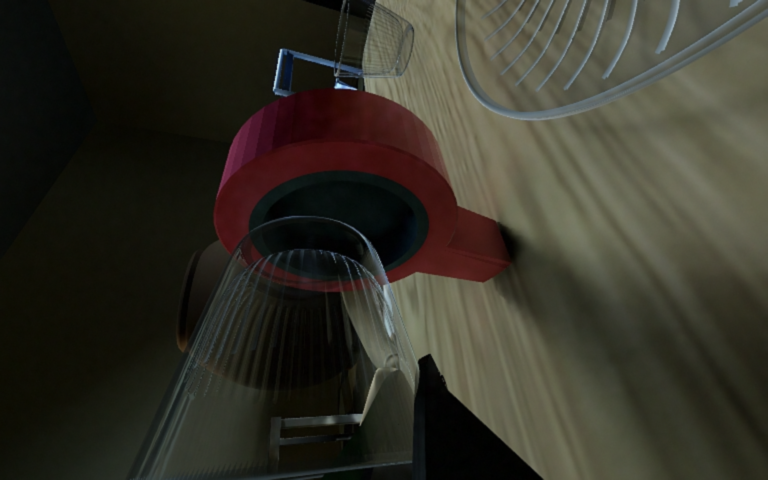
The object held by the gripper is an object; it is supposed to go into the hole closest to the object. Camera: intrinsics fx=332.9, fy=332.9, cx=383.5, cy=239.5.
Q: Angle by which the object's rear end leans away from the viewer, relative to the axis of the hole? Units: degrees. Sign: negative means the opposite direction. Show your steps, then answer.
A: Leading end at (308, 255)
50 mm back along its center line: (304, 377)
If it were straight, that would be at (303, 376)
The difference has a component of 1.0 px away from the viewer
At about 0.82 px/mm, that's 1.0 / 0.82 = 1.2 mm
Its rear end leans asin(1.2 / 50) = 1° that way, so its leading end points toward the viewer
=> 1

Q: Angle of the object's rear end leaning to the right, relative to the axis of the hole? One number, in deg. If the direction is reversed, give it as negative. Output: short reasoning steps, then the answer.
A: Leading end at (308, 255)
50 mm back along its center line: (304, 377)
If it were straight, that would be at (303, 376)
The difference has a component of 1.2 px to the right
At about 3.0 px/mm, that's 1.2 / 3.0 = 0.4 mm
Its rear end leans asin(0.4 / 50) = 0° that way
=> 0

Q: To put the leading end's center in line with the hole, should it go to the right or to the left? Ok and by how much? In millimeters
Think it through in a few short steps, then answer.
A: Leading end at (308, 255), hole at (342, 237)
Gap along the axis ≈ 6.1 mm
Pushed straight in, it lands at (308, 243)
Its miss has a component of 33.2 px to the left
Scale that way ≈ 2.32 px/mm
Offset = 33.2 / 2.32 = 14.3 mm
=> 14.3 mm right

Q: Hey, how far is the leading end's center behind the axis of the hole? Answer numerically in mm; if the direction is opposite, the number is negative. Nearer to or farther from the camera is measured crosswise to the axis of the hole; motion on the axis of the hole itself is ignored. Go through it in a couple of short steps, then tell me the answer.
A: Leading end at (308, 255), hole at (342, 237)
Gap along the axis ≈ 6.1 mm
Pushed straight in, it lands at (308, 243)
Its miss has a component of 6.8 px away from the viewer
Scale that way ≈ 1.36 px/mm
Offset = 6.8 / 1.36 = 5.0 mm
=> 5.0
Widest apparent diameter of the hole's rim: 156 px
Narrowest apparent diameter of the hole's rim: 95 px
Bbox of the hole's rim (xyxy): [261, 181, 417, 276]
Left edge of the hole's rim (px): (262, 236)
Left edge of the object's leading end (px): (240, 255)
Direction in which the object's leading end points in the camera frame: [-0.10, -0.81, 0.57]
